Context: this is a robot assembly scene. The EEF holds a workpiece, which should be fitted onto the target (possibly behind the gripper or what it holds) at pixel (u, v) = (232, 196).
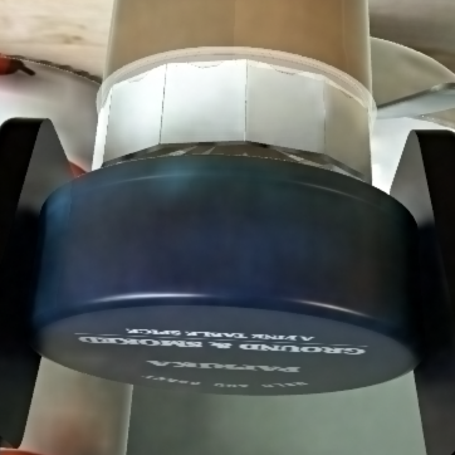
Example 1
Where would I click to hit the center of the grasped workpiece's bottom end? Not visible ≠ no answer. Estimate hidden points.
[227, 238]
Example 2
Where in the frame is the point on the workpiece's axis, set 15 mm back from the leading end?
[222, 349]
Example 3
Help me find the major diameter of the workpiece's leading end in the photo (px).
378 px
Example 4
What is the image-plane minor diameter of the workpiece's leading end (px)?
140 px
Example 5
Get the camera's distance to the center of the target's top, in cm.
12.3 cm
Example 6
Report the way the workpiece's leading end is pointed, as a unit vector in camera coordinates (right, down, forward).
[0.05, -0.83, 0.55]
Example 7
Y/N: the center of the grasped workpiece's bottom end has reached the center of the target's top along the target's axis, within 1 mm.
No
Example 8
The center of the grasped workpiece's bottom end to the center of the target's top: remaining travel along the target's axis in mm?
10 mm
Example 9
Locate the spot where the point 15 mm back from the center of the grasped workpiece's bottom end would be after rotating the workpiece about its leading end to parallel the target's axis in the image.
[223, 351]
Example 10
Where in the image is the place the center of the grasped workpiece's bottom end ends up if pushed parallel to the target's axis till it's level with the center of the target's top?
[230, 167]
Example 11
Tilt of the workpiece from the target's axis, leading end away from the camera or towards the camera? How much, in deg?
Away, 4.7°
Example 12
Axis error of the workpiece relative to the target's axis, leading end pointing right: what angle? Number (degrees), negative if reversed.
+0.4
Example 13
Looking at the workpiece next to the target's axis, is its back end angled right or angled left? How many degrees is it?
Left, 0.4°
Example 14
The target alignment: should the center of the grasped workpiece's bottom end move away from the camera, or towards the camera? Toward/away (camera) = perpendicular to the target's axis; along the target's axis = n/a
Away
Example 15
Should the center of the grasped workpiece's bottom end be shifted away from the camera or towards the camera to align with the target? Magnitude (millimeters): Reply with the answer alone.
Away, 13 mm
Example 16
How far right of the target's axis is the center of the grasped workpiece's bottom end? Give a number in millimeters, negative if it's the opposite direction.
0
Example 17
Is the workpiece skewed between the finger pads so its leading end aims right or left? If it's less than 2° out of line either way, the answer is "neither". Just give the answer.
neither
